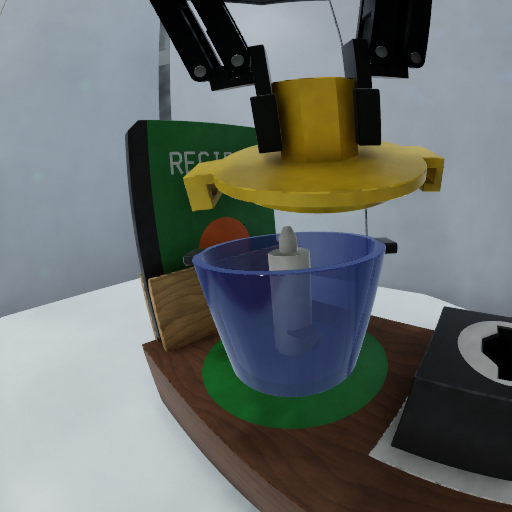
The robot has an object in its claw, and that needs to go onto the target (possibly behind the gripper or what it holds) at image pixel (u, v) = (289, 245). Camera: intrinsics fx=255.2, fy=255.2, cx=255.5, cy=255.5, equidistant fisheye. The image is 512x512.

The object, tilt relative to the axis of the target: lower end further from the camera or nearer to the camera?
further

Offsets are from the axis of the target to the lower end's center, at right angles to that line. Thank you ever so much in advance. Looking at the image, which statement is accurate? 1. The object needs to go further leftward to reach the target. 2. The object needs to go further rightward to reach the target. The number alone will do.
1

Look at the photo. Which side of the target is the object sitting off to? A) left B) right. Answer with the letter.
B

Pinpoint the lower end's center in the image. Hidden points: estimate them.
(320, 187)

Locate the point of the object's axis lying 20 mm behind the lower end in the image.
(316, 129)

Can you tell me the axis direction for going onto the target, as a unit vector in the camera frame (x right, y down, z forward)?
[0.10, 0.97, 0.22]

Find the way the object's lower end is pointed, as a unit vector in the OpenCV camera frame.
[0.15, 0.81, 0.57]

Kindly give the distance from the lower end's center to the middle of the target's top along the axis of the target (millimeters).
20

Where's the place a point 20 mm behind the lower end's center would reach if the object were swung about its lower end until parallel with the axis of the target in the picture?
(314, 131)

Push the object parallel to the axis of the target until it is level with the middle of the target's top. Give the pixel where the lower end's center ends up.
(324, 243)
